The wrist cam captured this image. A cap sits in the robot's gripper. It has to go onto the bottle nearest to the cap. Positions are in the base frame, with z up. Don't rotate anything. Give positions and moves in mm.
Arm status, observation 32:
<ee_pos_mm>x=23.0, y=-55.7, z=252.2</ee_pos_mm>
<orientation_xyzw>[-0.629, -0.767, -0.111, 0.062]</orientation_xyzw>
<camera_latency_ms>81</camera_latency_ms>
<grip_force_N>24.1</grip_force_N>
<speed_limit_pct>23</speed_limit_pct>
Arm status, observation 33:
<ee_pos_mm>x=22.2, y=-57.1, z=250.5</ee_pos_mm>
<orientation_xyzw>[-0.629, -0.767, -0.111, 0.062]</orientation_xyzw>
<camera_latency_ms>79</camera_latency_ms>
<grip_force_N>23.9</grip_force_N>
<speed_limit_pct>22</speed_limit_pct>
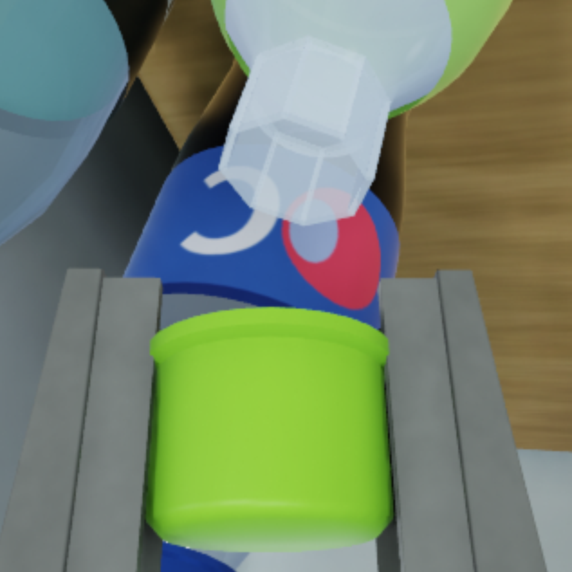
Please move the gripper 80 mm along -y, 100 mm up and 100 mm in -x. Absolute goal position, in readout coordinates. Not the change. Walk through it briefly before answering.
Now at x=22.2, y=-57.1, z=250.5
Move by x=-100.0, y=-80.0, z=100.0
x: 22.2 - 100.0 = -77.8
y: -57.1 - 80.0 = -137.1
z: 250.5 + 100.0 = 350.5
So: x=-77.8, y=-137.1, z=350.5
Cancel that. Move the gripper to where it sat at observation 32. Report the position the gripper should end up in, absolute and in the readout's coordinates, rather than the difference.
x=23.0, y=-55.7, z=252.2
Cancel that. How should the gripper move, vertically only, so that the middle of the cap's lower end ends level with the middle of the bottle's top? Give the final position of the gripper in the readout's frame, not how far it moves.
x=22.2, y=-57.1, z=212.3
